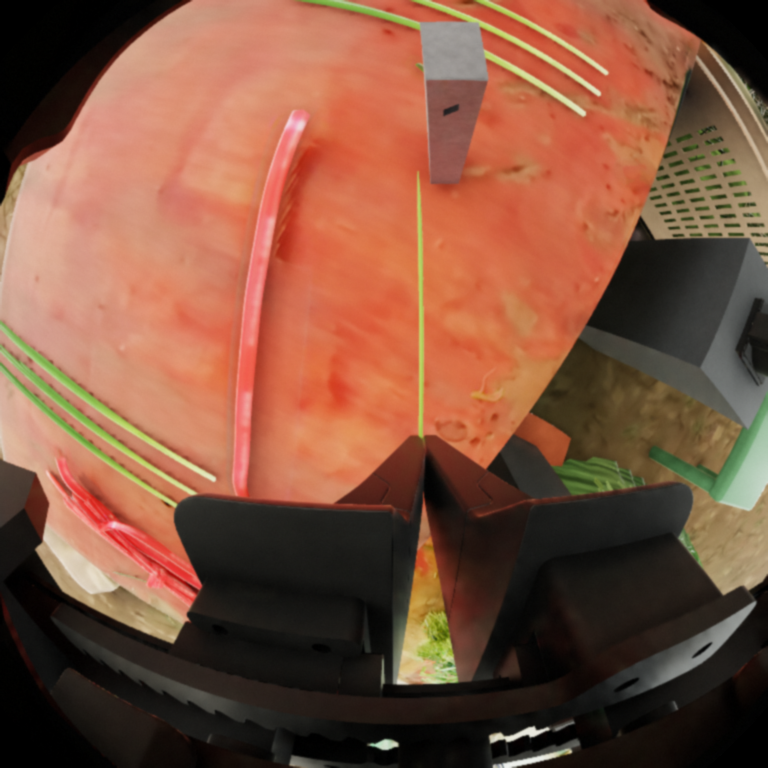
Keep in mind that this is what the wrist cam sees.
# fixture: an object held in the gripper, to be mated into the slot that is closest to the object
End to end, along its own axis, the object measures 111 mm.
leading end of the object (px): (418, 170)
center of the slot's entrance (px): (451, 110)
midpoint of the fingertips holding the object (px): (421, 450)
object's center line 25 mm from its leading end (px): (420, 247)
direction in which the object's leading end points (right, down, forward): [-0.01, -0.98, -0.18]
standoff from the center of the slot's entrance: 22.5 mm
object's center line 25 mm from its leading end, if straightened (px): (421, 249)
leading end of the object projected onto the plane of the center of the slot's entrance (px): (414, 108)
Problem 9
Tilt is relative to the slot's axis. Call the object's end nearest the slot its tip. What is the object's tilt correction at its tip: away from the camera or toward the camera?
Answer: The tip needs 8° toward the camera.
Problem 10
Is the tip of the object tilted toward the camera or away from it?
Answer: away
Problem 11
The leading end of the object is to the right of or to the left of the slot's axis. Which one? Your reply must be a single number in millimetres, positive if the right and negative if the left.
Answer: -11.5
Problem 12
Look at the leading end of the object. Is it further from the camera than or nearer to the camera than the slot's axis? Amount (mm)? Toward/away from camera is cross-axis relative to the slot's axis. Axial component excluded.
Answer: 1.9 mm nearer
